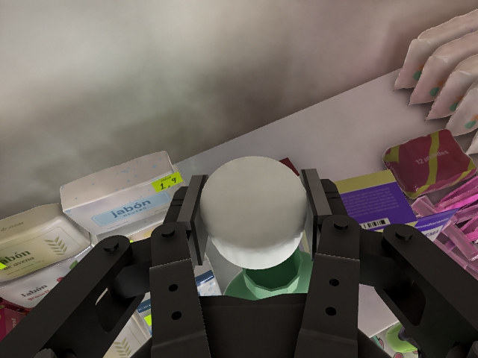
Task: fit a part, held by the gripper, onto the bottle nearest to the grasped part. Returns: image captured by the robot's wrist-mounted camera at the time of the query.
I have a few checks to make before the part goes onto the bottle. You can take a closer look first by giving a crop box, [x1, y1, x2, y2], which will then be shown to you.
[170, 160, 330, 320]
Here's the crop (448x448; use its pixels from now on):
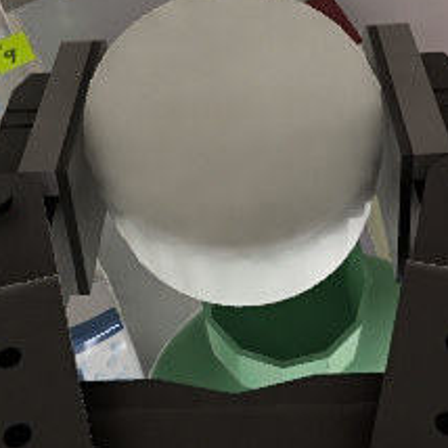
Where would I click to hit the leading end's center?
(240, 182)
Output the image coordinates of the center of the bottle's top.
(283, 279)
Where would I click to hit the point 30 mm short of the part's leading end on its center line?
(234, 121)
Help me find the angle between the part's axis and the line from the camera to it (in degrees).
17 deg
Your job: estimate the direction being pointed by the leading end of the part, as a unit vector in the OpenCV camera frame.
[0.08, 0.41, 0.91]
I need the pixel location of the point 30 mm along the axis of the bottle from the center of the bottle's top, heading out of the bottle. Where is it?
(282, 229)
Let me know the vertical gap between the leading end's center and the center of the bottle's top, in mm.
52.5 mm
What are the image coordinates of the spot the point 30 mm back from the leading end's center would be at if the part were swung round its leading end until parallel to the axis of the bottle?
(232, 98)
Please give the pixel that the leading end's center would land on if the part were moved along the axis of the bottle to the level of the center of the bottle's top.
(250, 280)
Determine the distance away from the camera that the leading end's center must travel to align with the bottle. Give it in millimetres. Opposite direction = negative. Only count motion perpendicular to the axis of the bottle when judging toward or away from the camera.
0.0
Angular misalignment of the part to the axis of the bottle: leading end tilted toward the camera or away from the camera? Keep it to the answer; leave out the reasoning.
Away
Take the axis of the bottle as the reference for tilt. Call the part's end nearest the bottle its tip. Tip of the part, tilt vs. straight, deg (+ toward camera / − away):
-7°
